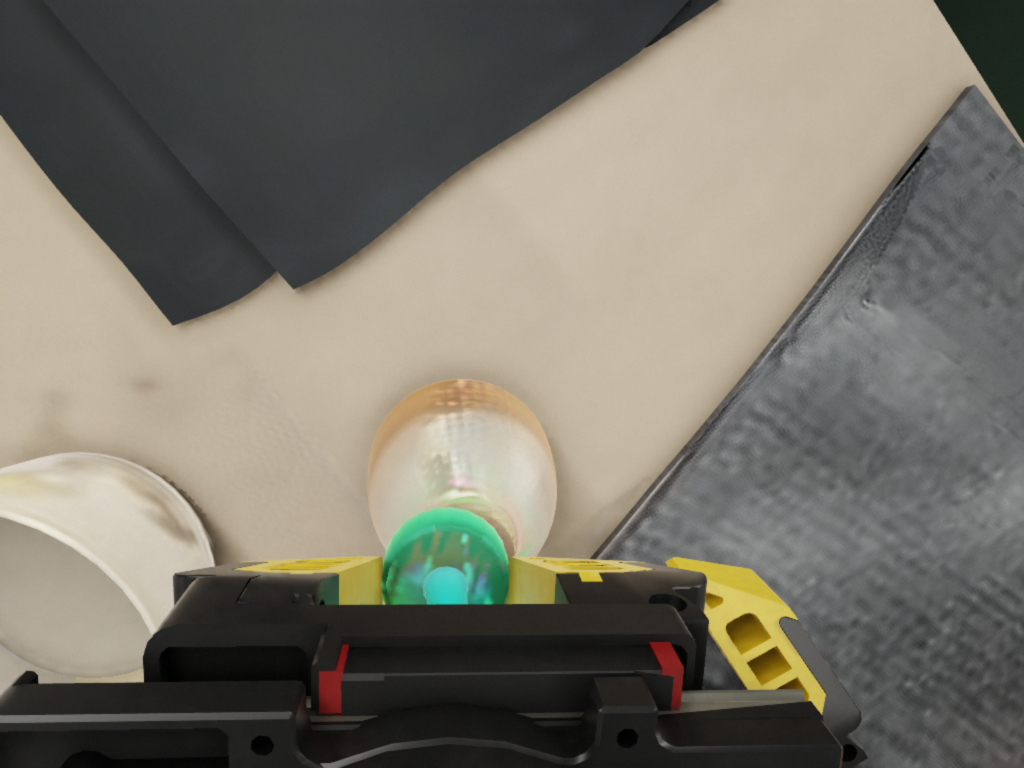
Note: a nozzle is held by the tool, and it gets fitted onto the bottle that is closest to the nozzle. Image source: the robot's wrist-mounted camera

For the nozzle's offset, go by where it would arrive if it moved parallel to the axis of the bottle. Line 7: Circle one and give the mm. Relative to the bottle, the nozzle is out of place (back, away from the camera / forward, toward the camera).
Forward, toward the camera, 2.9 mm

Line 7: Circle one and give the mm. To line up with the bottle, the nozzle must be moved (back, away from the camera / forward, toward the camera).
Back, away from the camera, 2.9 mm

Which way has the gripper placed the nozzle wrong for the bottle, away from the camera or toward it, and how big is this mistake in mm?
Toward the camera, 2.9 mm.

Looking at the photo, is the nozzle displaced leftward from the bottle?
Yes
